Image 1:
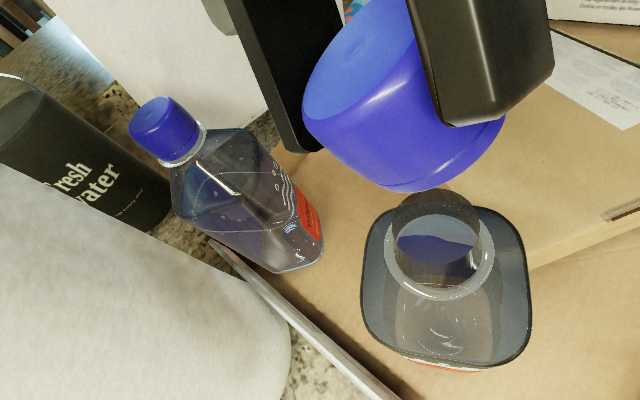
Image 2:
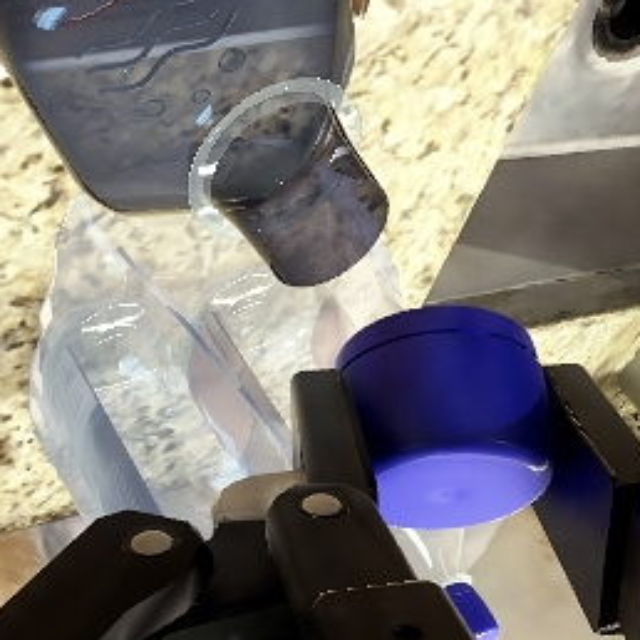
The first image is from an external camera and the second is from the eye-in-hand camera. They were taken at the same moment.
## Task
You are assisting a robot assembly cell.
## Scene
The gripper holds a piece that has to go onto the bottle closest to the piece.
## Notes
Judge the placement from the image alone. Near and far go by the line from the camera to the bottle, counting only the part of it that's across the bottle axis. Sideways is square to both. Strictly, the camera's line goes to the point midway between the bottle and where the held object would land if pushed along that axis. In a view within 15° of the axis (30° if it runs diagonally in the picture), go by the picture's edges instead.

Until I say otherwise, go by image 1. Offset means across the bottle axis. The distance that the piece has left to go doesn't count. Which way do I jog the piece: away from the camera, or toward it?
toward
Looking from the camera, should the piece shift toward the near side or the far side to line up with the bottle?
Near side
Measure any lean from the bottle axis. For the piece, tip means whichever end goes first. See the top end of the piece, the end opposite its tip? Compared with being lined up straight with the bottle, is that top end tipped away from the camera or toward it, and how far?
Away from the camera, 3 degrees.
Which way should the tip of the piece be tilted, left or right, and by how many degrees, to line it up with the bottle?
Left, 27 degrees
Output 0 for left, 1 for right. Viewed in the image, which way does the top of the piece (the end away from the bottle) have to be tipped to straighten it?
1
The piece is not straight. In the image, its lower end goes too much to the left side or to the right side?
right
